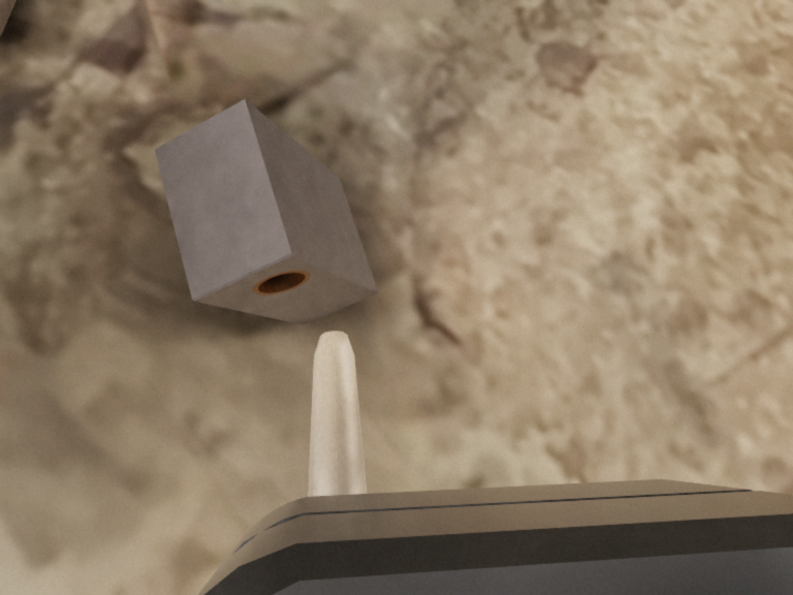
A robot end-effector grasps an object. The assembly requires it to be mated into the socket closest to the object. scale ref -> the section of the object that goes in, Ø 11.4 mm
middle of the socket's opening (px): (281, 283)
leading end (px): (333, 333)
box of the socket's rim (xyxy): [258, 272, 304, 293]
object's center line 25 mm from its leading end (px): (335, 443)
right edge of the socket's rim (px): (305, 276)
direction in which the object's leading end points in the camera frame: [-0.05, -0.96, 0.28]
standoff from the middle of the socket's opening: 18.5 mm
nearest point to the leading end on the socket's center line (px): (302, 351)
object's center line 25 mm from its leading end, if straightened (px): (366, 437)
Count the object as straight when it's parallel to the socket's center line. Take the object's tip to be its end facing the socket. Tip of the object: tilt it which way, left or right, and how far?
16° to the left
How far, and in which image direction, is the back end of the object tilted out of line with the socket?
16° to the left
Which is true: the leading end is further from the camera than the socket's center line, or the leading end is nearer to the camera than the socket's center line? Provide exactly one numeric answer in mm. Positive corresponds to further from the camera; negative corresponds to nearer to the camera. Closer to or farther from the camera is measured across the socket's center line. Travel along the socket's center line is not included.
-8.7
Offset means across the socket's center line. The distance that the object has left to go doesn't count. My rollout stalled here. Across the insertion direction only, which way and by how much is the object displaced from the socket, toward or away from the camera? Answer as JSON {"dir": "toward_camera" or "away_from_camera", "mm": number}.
{"dir": "toward_camera", "mm": 8.7}
